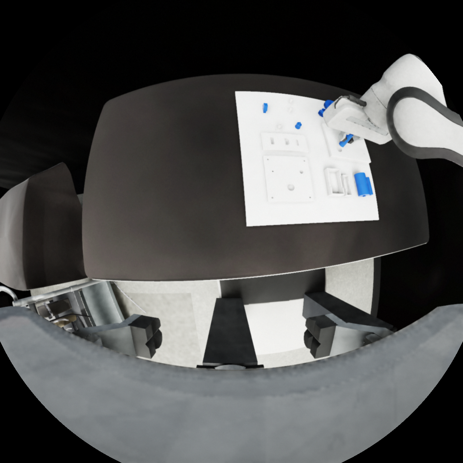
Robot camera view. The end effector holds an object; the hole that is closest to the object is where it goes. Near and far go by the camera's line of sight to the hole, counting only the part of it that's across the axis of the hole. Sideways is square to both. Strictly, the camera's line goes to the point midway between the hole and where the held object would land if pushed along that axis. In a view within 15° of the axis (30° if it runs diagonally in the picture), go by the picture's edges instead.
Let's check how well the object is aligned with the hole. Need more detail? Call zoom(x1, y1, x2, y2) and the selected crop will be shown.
zoom(290, 100, 390, 200)
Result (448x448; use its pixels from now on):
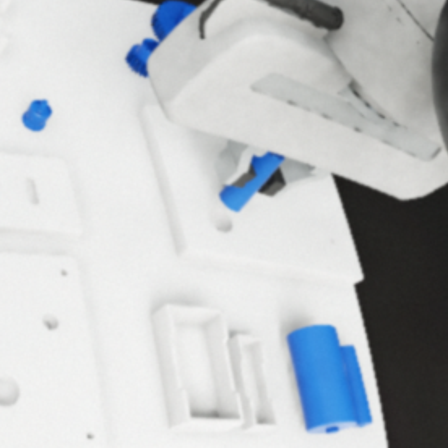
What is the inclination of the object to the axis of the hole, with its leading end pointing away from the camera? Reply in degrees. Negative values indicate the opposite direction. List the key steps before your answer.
If it were straight, the object would be seen about 48° from end-on
It's seen about 60° from end-on
Its rear end leans 60 - 48 = 12° away from the camera, so its leading end points toward the camera
Answer: -12
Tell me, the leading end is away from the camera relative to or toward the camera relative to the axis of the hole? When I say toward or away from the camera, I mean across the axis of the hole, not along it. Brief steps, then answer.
Leading end at (229, 201), hole at (221, 219)
Gap along the axis ≈ 10.8 mm
Pushed straight in, it lands at (220, 209)
Its miss has a component of 5.9 px away from the camera
Scale that way ≈ 1.05 px/mm
Offset = 5.9 / 1.05 = 5.6 mm
Answer: away
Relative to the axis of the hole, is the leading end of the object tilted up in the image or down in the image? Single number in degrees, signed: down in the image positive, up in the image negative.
7
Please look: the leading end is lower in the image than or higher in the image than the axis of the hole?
higher
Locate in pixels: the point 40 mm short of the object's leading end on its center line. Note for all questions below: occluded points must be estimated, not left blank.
(265, 158)
